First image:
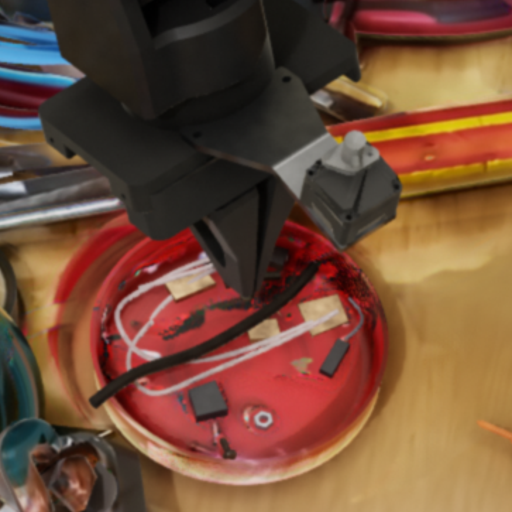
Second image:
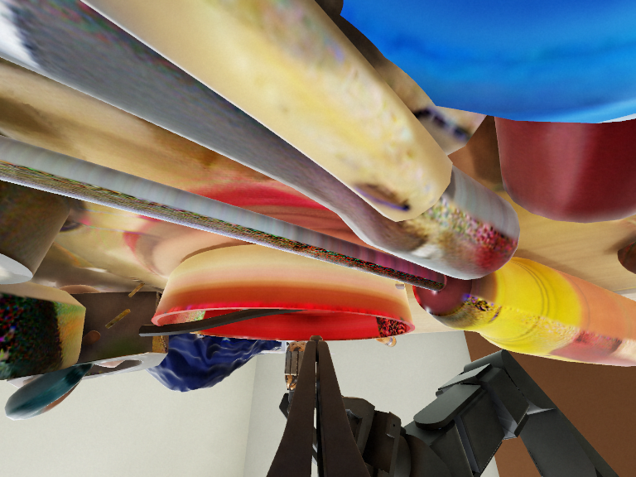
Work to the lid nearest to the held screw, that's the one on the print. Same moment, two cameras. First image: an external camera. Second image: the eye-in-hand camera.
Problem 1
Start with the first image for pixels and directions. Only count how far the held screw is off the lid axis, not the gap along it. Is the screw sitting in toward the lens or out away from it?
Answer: out
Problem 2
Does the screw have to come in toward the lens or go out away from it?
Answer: in
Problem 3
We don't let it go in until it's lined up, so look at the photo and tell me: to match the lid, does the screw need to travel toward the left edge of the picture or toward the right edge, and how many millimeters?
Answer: Toward the left edge, 2.0 mm
